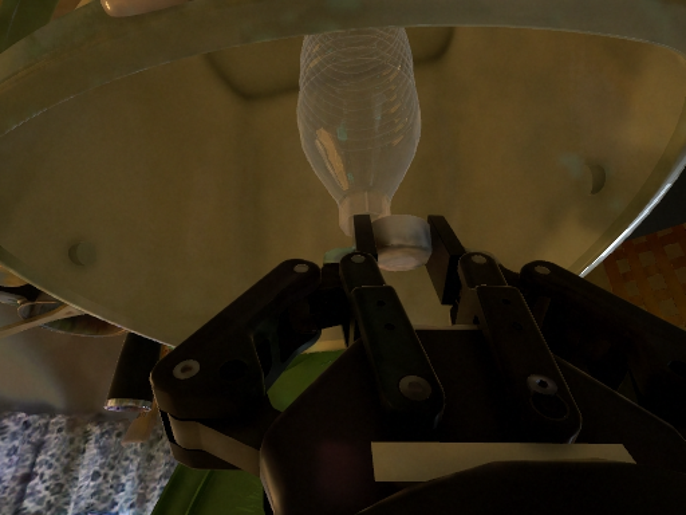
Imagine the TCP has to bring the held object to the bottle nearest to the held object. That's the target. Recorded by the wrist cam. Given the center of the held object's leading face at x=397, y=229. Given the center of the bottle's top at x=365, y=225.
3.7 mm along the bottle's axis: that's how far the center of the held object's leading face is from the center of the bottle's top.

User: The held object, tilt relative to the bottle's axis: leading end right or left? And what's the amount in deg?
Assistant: 1° right
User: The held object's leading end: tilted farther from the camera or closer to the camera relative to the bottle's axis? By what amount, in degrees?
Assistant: 4° closer
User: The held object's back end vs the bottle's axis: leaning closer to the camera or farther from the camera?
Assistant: Farther
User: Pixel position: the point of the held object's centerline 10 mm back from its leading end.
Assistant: x=398, y=250
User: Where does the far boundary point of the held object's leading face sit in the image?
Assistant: x=397, y=244
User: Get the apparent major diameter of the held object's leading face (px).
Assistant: 65
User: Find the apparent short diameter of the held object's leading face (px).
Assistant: 31
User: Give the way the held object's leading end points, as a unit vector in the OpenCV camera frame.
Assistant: [0.00, -0.91, 0.42]
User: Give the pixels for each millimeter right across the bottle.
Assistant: 2.3
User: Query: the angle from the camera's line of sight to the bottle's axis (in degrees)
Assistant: 57
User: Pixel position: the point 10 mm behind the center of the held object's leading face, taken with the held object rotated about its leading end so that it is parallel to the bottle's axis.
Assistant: x=399, y=249
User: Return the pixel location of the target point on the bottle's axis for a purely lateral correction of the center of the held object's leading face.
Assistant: x=365, y=232
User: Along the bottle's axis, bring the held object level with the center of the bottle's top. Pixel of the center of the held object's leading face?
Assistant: x=396, y=222
